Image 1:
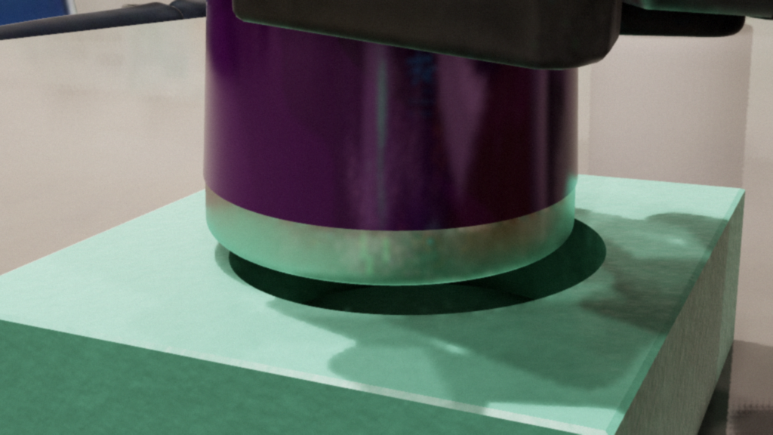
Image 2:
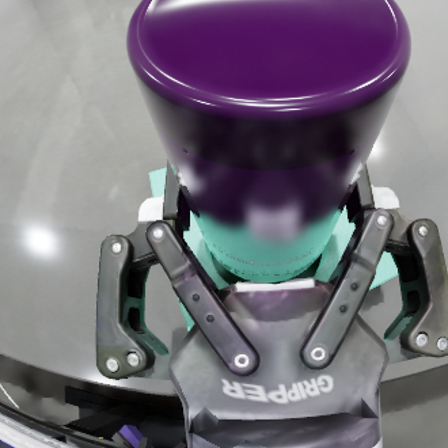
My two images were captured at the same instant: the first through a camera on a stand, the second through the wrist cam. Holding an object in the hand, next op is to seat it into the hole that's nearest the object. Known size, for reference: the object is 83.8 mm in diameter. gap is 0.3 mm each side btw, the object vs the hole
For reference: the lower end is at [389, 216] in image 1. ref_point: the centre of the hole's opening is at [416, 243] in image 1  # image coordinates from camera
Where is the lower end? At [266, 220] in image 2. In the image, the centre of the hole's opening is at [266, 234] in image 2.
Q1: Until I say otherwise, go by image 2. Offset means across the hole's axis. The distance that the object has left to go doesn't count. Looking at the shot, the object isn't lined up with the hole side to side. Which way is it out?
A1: Left
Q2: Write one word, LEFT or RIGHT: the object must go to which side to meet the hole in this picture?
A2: RIGHT
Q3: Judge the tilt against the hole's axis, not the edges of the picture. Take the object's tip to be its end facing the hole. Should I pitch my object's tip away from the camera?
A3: No.
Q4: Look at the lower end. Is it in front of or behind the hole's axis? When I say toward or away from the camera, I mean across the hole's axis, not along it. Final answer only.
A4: behind
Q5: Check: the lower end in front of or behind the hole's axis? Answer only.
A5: behind
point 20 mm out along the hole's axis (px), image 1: [414, 158]
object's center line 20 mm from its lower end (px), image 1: [390, 132]
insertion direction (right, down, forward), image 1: [0.03, 0.96, 0.29]
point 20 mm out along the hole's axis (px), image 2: [267, 223]
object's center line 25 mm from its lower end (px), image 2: [266, 207]
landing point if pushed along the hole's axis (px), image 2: [266, 223]
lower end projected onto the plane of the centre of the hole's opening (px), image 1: [390, 237]
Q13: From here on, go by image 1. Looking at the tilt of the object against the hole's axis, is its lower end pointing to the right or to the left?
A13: left
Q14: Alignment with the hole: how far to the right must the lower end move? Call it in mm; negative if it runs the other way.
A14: 5.9
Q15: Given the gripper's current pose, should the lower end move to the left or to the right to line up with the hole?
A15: right
